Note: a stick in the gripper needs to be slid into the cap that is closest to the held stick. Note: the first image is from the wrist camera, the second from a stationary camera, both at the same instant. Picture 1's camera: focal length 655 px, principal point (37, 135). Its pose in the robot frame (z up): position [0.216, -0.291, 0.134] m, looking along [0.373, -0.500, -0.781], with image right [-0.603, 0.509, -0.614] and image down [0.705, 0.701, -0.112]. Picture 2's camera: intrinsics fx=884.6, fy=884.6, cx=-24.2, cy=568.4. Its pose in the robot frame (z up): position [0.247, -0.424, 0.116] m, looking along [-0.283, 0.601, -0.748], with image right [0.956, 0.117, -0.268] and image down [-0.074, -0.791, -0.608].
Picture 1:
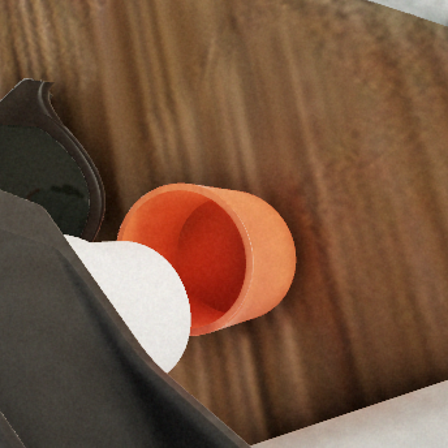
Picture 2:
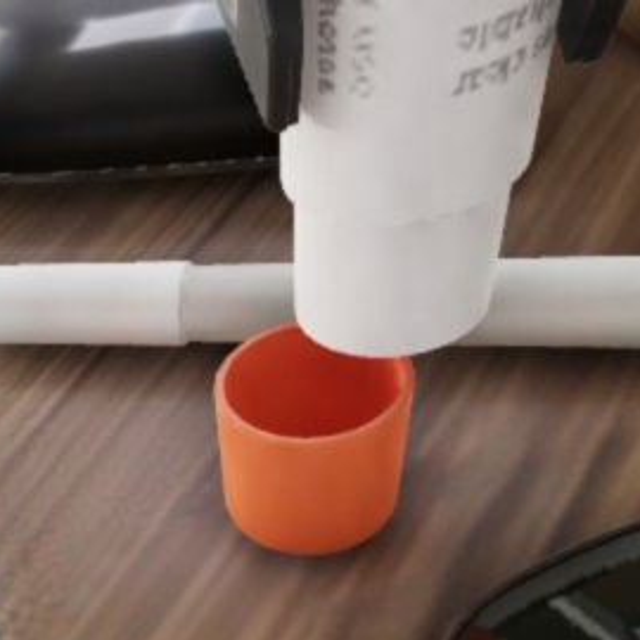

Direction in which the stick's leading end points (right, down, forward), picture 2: [0.27, 0.63, 0.73]
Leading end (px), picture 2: (389, 300)
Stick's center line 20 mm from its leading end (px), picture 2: (401, 155)
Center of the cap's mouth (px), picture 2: (310, 378)
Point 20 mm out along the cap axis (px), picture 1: (121, 262)
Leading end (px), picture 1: (125, 311)
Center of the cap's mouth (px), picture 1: (179, 258)

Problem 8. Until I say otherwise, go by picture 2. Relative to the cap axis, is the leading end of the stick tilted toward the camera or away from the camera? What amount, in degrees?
1 degree toward

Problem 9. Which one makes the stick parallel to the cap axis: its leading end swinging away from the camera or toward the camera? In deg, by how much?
1 degree away
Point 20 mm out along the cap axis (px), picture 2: (313, 255)
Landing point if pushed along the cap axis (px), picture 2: (383, 355)

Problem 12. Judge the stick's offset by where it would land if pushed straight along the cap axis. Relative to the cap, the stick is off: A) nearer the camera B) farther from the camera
B

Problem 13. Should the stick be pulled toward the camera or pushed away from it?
pulled
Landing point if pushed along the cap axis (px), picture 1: (151, 306)
